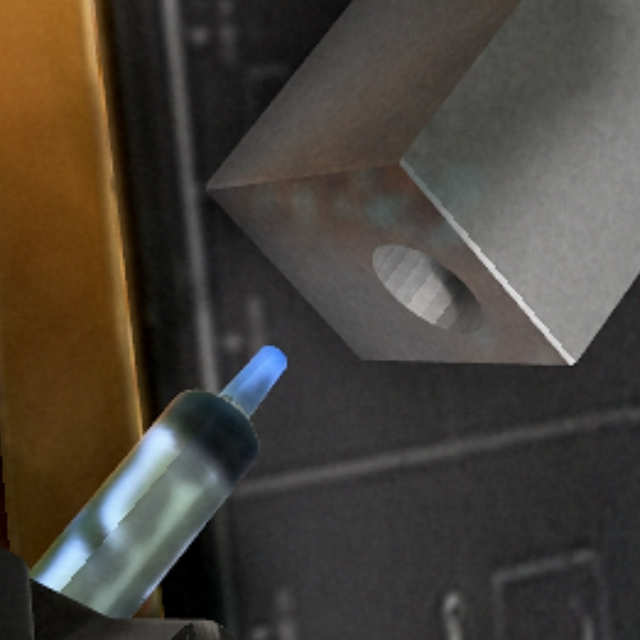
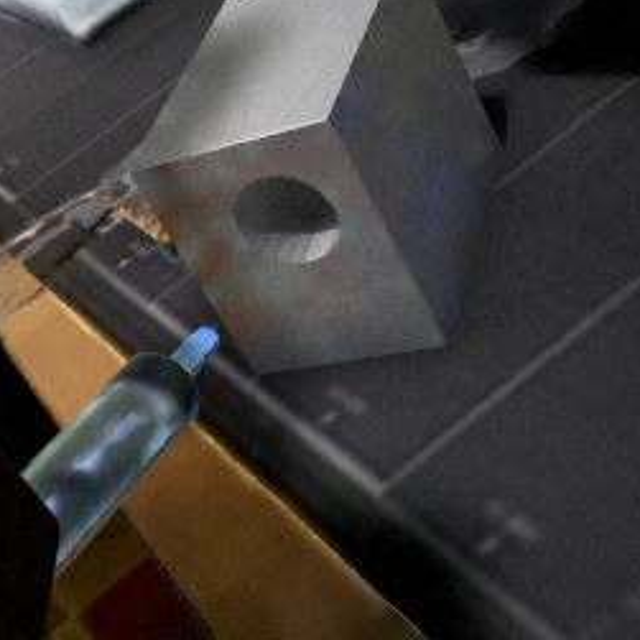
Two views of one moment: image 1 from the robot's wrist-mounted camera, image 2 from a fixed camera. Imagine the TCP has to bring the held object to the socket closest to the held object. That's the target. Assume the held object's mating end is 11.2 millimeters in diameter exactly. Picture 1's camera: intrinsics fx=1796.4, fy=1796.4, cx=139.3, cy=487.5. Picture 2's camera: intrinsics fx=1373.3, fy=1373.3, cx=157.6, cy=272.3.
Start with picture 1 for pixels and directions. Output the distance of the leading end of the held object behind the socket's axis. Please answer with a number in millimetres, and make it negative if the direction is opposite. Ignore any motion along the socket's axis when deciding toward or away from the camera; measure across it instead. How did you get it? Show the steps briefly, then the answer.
Picture 1: leading end at (276, 355), socket at (427, 289)
Picture 2: leading end at (209, 336), socket at (286, 220)
Let g be the gap along the axis, d the offset away from picture 1's camera, and s the offset to the right in picture 1
s ≈ -9.4 mm
In picture 1 it looks 15.9 mm out along the axis: 0.91 g + 0.42 d + 0.01 s = 15.9
In picture 2 it looks -3.3 mm across the axis (right is positive): 0.95 d + 0.32 s = -3.3
Solving: g = 17.7 mm, d = -0.3 mm
So: -0.3
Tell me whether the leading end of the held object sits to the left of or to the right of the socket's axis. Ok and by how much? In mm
Left, 9.4 mm
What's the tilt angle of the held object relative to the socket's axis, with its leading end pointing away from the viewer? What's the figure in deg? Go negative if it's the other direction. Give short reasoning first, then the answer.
If it were straight, the held object would be seen about 70° from end-on
It's seen about 57° from end-on
Its rear end leans 70 - 57 = 13° toward the viewer, so its leading end points away from the viewer
So: 13
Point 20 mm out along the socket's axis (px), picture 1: (330, 420)
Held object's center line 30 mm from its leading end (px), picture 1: (126, 538)
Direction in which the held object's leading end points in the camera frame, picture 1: [0.57, -0.69, 0.46]
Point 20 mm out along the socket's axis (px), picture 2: (244, 316)
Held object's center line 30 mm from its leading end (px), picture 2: (87, 470)
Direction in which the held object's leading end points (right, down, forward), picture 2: [0.52, -0.51, 0.69]
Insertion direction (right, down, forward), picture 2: [0.33, -0.65, 0.68]
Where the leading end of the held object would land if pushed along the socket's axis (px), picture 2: (247, 252)
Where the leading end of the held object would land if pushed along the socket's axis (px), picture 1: (363, 240)
